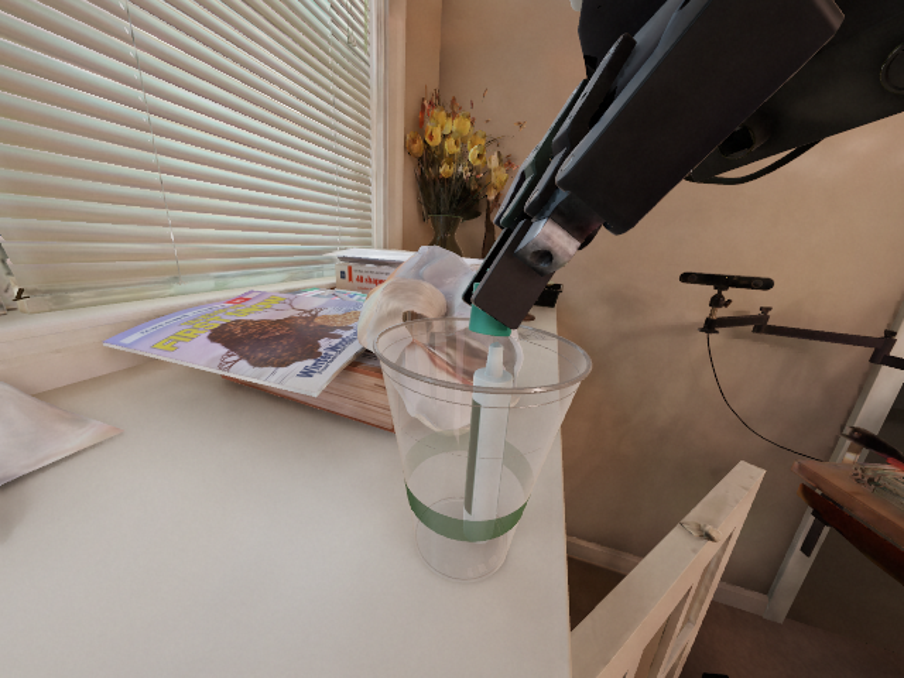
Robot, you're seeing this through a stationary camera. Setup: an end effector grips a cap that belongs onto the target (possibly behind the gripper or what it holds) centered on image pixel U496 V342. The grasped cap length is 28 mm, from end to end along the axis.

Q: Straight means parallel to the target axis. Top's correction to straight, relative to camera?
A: 10.4° toward the camera.
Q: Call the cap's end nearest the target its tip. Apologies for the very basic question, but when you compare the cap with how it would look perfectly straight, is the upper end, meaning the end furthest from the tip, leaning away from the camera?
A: Yes
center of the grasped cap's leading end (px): (489, 333)
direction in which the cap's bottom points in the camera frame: [-0.14, 0.98, 0.13]
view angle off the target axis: 72.7°
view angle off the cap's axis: 84.6°
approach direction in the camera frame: [-0.07, 0.95, 0.30]
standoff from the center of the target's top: 4.6 mm
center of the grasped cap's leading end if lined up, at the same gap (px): (497, 333)
